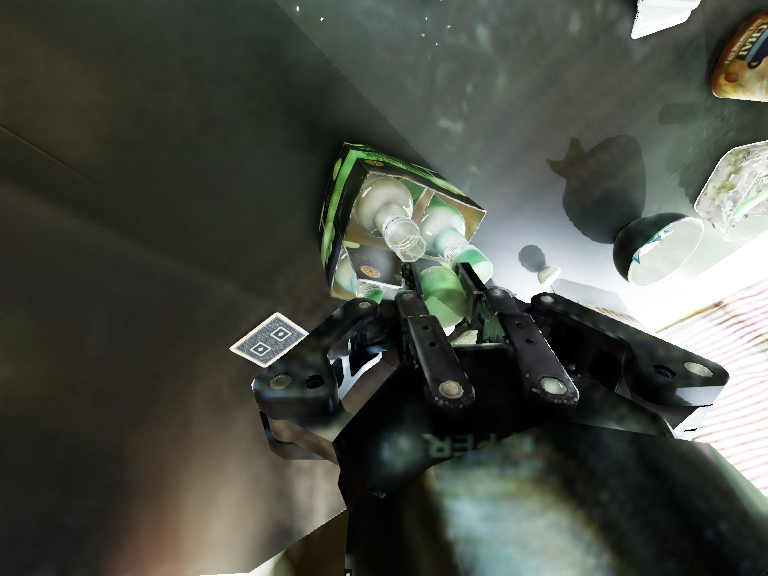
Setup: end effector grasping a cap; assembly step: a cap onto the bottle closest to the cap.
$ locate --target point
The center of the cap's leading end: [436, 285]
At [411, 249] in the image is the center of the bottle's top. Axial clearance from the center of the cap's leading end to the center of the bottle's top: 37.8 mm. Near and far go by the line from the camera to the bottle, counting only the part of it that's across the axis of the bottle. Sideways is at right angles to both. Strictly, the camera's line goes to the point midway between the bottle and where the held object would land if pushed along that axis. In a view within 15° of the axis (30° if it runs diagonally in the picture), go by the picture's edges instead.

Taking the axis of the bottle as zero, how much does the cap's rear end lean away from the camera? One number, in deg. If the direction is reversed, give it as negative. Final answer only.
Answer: -13

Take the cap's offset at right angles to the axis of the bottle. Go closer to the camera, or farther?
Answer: Closer.

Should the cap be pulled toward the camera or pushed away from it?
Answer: pulled

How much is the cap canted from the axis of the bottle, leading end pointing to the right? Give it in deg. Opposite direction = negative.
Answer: +9

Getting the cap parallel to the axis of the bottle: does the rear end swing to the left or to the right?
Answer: Right

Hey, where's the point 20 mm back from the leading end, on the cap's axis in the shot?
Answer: [442, 306]

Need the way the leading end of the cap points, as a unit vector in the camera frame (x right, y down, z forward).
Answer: [-0.01, -0.52, 0.86]

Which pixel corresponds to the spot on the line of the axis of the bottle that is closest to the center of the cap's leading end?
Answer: [434, 282]

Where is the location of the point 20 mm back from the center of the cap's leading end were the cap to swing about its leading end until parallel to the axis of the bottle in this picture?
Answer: [451, 308]

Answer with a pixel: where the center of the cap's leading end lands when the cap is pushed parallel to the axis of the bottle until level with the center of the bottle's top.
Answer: [413, 252]
